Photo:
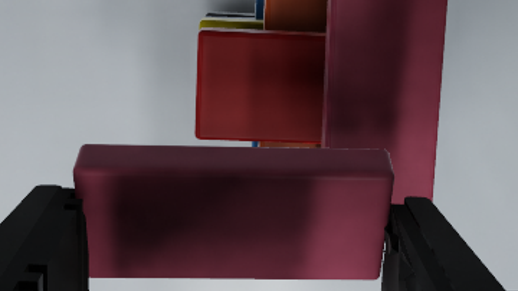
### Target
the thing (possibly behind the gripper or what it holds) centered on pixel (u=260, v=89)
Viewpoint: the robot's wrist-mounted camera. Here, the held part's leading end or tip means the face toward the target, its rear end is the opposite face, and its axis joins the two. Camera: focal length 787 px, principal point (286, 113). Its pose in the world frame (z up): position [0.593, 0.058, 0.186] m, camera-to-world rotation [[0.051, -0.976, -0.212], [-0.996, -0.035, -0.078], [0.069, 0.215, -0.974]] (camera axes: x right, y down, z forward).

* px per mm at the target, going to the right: 5.7
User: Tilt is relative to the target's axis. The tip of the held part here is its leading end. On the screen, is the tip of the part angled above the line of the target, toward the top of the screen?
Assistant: Yes
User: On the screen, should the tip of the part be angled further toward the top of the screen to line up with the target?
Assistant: No
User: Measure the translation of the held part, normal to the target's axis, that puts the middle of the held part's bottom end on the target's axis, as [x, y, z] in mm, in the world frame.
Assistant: [11.5, -4.1, 0.0]
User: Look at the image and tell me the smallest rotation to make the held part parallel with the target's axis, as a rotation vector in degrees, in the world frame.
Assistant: [1, 19, 0]
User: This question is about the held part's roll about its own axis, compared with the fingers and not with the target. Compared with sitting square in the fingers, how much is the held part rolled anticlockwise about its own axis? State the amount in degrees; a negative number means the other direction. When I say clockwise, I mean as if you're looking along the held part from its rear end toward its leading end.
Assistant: 1.3
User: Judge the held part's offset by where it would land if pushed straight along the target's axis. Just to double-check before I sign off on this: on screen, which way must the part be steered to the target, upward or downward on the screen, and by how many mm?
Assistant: Upward, 11 mm
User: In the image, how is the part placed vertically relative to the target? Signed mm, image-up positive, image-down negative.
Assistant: -11 mm
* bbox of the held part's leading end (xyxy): [80, 140, 389, 251]
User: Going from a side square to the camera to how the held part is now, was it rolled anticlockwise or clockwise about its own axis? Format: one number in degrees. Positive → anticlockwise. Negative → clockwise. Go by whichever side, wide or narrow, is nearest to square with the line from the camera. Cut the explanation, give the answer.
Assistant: 0.4
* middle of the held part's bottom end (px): (235, 199)
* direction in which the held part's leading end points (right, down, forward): [-0.04, -0.53, 0.85]
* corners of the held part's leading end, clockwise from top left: (80, 140), (389, 146), (374, 251), (91, 248)
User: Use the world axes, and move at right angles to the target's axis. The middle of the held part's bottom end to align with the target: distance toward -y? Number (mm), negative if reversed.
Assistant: 4
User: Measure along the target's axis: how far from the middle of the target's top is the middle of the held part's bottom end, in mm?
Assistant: Can't tell exactly when looking along the axis: about 15 to 29 mm. A side view would help.
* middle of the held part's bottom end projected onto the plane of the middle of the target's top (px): (234, 151)
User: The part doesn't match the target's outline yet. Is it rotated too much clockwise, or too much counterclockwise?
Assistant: It's rotated too much counterclockwise.
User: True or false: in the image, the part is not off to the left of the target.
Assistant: False
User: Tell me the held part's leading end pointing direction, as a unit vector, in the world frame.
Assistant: [0.33, -0.01, -0.94]
